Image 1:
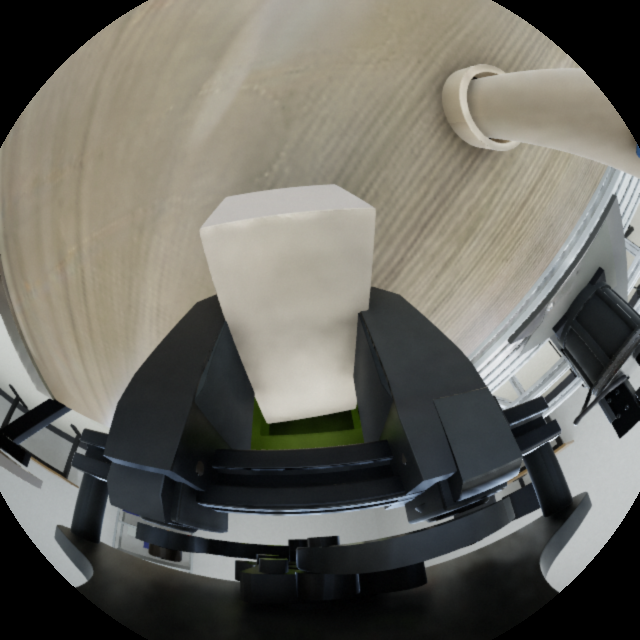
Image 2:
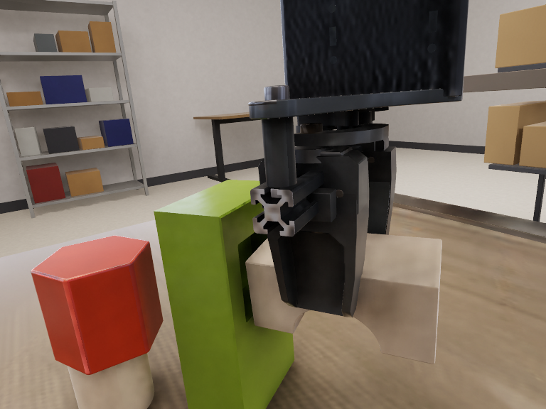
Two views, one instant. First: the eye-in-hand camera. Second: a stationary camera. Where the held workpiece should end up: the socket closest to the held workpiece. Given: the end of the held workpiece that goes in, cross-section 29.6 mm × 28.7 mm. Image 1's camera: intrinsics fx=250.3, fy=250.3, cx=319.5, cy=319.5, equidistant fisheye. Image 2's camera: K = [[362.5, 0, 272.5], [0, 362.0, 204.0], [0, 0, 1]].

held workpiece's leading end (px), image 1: (305, 384)
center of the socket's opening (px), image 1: (307, 393)
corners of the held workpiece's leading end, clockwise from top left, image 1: (263, 361), (336, 350), (356, 410), (267, 425)
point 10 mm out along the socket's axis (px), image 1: (305, 376)
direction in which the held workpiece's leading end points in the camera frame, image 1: [0.04, 0.77, 0.63]
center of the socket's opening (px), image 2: (262, 265)
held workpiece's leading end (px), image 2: (265, 273)
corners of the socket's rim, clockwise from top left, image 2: (237, 244), (277, 215), (282, 282), (246, 323)
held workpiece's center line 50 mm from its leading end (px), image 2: (396, 292)
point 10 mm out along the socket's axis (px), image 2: (285, 269)
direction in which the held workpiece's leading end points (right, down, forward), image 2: [-0.90, -0.05, 0.43]
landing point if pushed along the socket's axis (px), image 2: (264, 272)
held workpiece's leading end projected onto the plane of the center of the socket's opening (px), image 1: (305, 386)
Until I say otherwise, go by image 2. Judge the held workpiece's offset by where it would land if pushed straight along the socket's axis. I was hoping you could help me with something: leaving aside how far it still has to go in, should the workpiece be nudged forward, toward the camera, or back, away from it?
forward
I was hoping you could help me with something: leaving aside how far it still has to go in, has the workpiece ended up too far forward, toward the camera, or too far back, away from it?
back
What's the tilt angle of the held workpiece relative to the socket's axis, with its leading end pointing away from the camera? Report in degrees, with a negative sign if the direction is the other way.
0
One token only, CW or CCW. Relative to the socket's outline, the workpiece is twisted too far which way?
CCW
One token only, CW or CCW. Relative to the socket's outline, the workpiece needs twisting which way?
CW
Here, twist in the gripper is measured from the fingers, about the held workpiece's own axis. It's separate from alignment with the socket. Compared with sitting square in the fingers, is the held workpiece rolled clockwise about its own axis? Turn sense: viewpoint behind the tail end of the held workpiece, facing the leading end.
no
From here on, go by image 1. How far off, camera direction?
3.4 mm too far from the camera.
